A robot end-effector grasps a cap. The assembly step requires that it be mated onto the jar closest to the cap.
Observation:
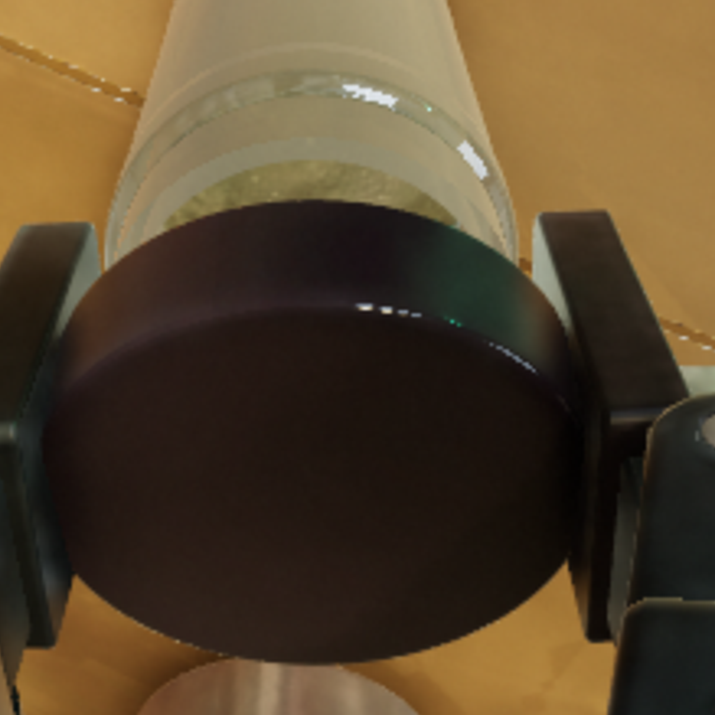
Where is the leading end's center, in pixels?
(315, 406)

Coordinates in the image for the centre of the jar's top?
(312, 330)

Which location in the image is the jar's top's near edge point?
(310, 135)

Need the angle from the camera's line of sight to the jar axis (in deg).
31

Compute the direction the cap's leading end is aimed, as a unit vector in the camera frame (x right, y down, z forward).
[-0.01, -0.55, 0.83]

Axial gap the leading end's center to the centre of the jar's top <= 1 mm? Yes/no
no

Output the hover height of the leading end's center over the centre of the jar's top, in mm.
13

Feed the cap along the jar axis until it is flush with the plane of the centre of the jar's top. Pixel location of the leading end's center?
(314, 329)

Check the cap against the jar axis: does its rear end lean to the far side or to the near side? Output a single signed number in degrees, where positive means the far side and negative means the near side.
11

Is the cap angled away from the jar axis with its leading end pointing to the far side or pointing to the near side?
near side

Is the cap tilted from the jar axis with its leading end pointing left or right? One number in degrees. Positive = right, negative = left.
1
